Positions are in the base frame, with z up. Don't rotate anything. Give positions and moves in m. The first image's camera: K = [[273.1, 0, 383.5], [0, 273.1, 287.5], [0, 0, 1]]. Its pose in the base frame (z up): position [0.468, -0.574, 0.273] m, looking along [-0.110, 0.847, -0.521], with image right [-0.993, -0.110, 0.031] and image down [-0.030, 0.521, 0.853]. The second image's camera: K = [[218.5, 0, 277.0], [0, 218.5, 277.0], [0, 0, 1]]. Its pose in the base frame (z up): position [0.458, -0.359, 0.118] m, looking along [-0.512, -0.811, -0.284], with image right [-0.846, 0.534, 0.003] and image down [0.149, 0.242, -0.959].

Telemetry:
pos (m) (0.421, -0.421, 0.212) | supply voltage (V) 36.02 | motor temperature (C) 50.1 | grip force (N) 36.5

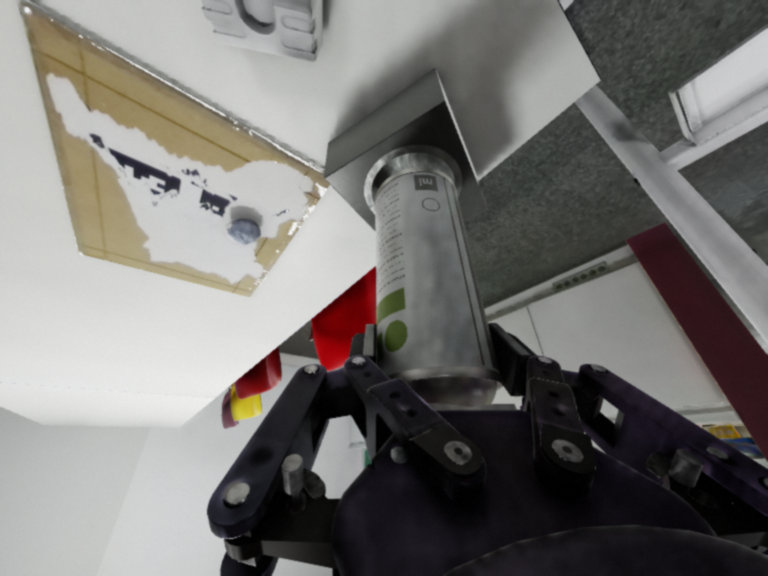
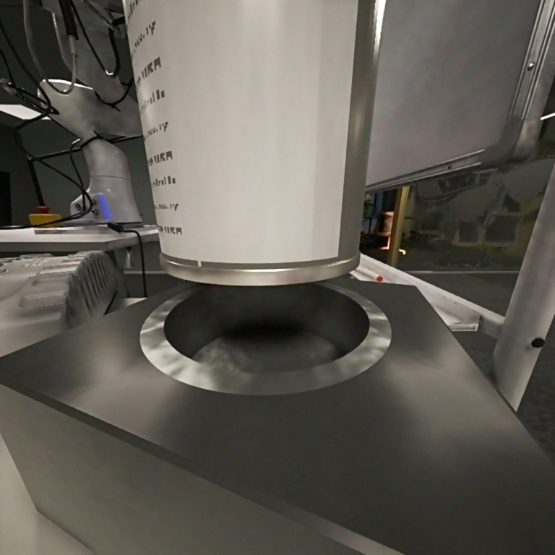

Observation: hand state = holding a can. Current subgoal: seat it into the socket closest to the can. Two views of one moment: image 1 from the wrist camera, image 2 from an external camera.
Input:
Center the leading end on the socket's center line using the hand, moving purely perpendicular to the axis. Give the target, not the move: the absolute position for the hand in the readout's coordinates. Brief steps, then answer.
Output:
Now at (0.421, -0.421, 0.212)
Move by (0.000, 0.003, 0.000)
x: 0.421 + 0.000 = 0.421
y: -0.421 + 0.003 = -0.418
z: 0.212 + 0.000 = 0.212
So: (0.421, -0.418, 0.212)
